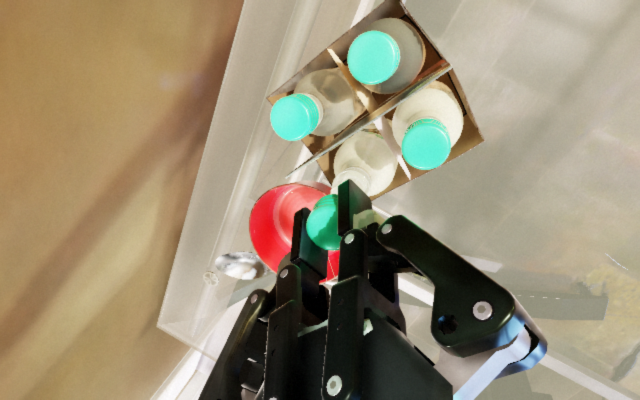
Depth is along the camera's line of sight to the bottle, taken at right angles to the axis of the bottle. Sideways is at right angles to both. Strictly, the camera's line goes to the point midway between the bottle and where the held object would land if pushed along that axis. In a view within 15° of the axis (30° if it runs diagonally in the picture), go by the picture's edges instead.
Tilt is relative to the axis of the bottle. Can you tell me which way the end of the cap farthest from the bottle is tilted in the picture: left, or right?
Right

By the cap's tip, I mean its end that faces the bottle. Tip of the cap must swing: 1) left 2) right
2

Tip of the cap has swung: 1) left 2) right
1
